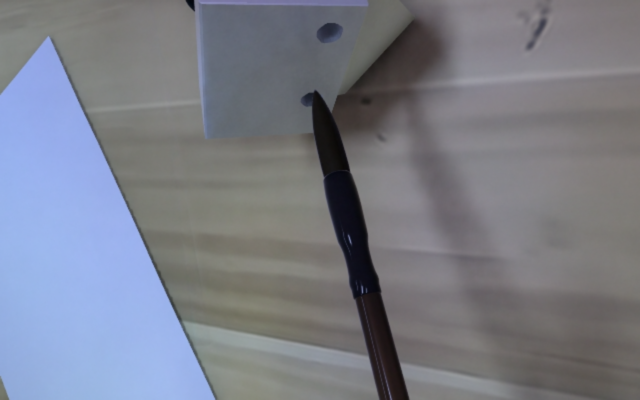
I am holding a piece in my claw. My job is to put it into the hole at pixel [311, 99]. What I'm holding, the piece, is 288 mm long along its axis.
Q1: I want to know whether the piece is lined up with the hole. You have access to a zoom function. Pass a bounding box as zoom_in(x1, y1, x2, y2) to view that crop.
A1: zoom_in(220, 0, 410, 190)
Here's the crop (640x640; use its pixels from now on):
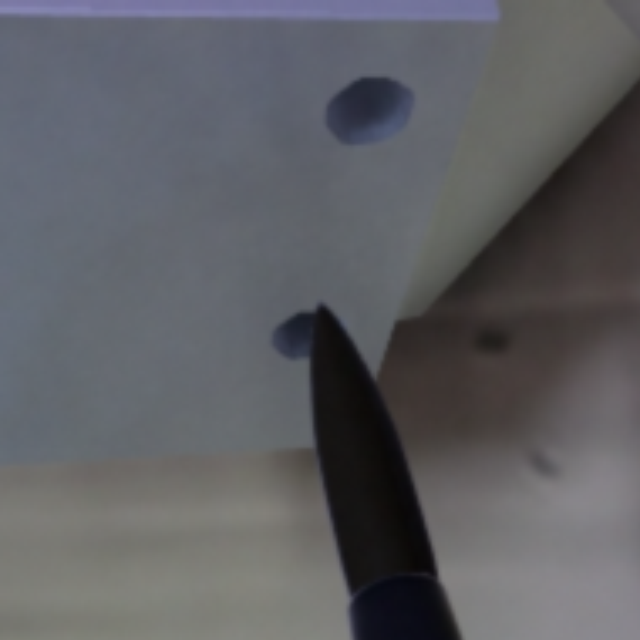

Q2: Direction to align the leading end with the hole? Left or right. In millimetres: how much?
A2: left, 2 mm

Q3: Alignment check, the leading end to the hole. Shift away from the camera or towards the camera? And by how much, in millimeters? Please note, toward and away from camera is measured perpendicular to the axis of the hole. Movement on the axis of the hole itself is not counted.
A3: away, 13 mm

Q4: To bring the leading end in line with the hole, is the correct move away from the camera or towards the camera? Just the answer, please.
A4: away

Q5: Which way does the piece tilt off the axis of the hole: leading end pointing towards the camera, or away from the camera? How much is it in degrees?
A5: away, 0.6°
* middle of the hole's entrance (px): (308, 335)
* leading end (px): (319, 303)
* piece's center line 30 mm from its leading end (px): (383, 550)
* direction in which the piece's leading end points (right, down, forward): [-0.21, -0.88, 0.42]
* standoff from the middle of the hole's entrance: 6 mm
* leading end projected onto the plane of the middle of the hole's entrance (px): (309, 259)
